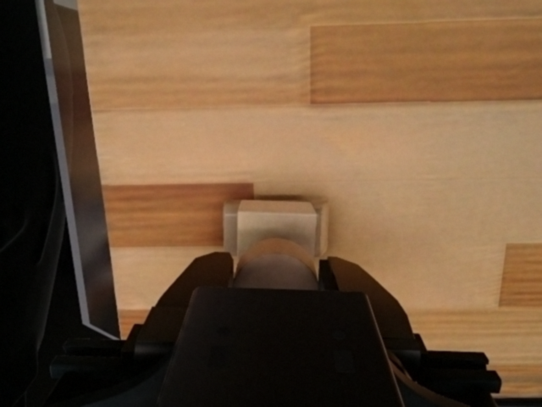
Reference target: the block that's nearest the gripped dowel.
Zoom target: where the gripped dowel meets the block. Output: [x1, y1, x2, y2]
[170, 140, 340, 310]
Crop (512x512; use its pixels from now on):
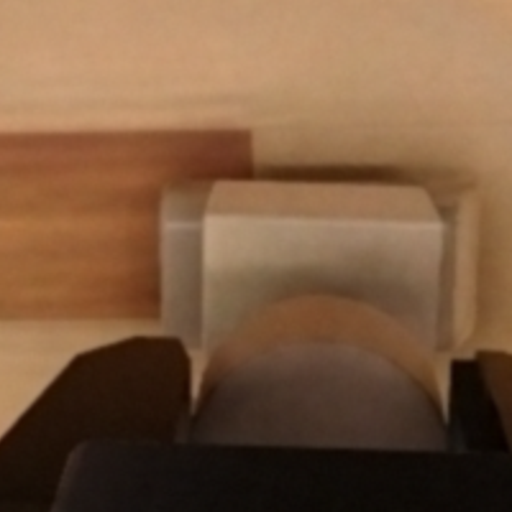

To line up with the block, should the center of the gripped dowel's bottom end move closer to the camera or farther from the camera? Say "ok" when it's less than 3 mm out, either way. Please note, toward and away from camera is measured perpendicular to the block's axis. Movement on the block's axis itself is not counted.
ok

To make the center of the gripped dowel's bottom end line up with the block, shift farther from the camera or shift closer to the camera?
Closer

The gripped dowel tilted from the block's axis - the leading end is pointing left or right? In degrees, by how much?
1° left

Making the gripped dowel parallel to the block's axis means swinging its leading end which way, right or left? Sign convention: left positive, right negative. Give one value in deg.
-1
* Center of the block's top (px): [319, 331]
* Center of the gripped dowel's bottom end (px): [319, 408]
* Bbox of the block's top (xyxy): [199, 212, 445, 444]
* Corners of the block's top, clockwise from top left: [201, 212], [445, 221], [432, 444], [199, 435]
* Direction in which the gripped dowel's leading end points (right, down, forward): [0.01, -0.24, 0.97]
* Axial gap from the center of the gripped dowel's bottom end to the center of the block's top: 17 mm
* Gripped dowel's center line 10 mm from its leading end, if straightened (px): [316, 449]
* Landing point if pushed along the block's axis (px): [322, 347]
